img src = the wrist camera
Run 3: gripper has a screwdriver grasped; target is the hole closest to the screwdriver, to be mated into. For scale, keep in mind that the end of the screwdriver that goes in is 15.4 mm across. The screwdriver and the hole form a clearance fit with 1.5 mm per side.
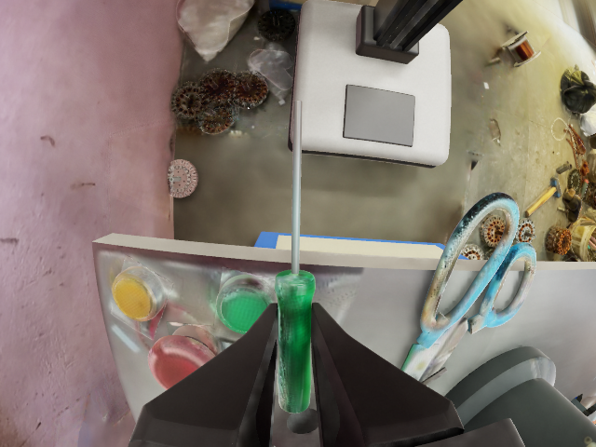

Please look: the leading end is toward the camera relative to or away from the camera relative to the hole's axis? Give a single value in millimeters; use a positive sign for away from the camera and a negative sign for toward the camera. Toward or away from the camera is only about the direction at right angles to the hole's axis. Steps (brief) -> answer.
Leading end at (294, 407), hole at (304, 420)
Gap along the axis ≈ 12.1 mm
Pushed straight in, it lands at (299, 421)
Its miss has a component of 0.9 px away from the camera
Scale that way ≈ 1.37 px/mm
Offset = 0.9 / 1.37 = 0.7 mm
Answer: 0.7
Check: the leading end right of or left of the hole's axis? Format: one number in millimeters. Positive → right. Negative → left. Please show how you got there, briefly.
Leading end at (294, 407), hole at (304, 420)
Gap along the axis ≈ 12.1 mm
Pushed straight in, it lands at (299, 421)
Its miss has a component of 4.4 px left
Scale that way ≈ 1.91 px/mm
Offset = 4.4 / 1.91 = 2.3 mm
Answer: -2.3
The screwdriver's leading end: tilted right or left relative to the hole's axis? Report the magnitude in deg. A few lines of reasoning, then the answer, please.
Leading end at (294, 407)
50 mm back along its center line: (294, 326)
If it were straight, that would be at (267, 328)
The difference has a component of 26.6 px right
At about 2.43 px/mm, that's 26.6 / 2.43 = 10.9 mm
Its tail end leans asin(10.9 / 50) = 13° that way, so its leading end points left
Answer: 13° left
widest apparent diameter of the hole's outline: 35 px
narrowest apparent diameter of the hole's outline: 25 px
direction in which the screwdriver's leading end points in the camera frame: [-0.01, 0.98, 0.19]
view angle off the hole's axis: 40°
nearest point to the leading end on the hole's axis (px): (299, 406)
